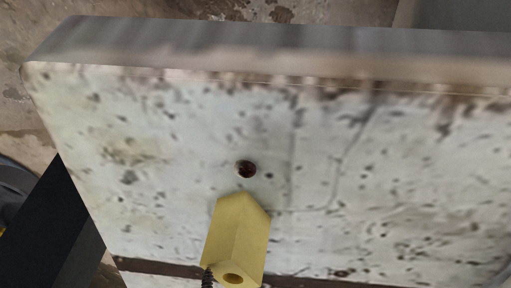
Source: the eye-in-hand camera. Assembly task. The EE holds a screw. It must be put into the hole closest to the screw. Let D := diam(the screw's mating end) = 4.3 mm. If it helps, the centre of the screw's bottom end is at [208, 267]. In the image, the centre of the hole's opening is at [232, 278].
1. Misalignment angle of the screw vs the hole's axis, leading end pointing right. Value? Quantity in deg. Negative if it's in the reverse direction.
-9
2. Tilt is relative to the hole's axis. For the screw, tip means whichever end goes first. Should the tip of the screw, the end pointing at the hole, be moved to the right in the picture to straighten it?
Yes
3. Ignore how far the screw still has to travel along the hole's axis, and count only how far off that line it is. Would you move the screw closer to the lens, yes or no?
No
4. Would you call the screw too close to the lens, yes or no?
Yes
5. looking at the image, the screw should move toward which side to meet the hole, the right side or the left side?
the right side
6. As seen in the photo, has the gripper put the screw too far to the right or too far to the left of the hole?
It has put it too far to the left.
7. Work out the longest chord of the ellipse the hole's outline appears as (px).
21 px
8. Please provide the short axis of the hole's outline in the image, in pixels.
10 px
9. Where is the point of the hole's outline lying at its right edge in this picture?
[243, 281]
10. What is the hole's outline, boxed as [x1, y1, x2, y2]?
[222, 273, 243, 284]
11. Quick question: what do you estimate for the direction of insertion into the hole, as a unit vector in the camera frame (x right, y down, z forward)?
[0.15, -0.70, 0.70]
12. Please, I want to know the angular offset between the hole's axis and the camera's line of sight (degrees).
63°
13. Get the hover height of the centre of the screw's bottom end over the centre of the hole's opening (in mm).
0 mm
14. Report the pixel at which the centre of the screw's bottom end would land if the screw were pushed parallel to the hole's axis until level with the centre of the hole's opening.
[208, 266]
